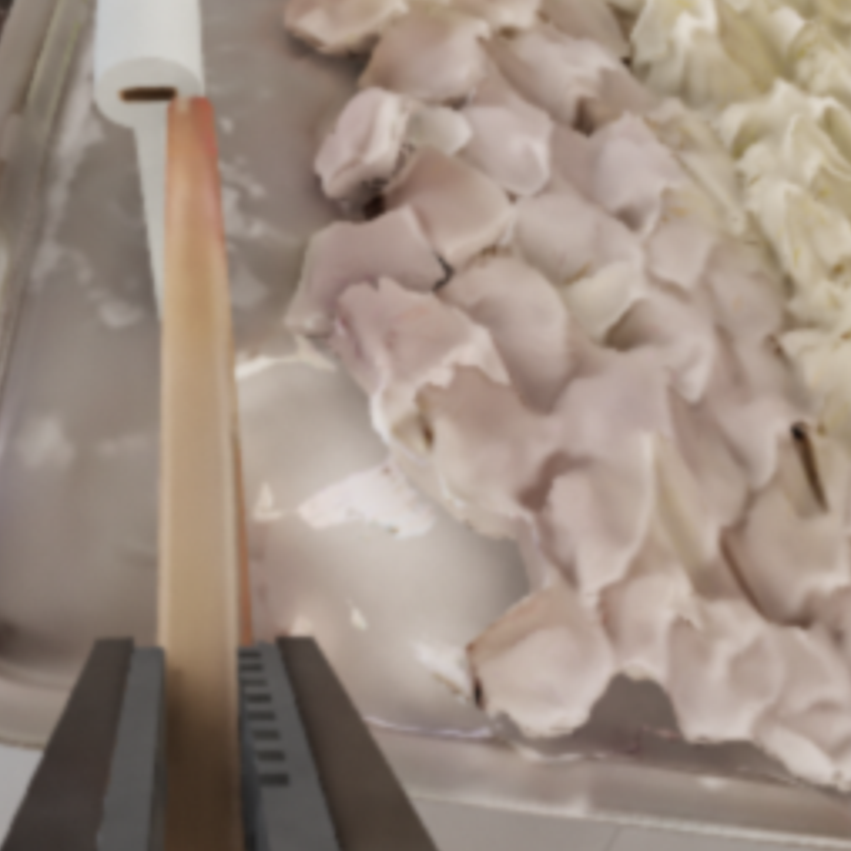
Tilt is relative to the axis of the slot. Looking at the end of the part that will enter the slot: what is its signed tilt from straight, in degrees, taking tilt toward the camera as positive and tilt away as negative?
-13°

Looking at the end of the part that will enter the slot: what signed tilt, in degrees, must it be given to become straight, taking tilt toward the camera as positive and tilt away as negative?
13°

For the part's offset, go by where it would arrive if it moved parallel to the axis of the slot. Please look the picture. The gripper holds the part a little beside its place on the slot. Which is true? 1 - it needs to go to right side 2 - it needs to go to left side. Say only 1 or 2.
2
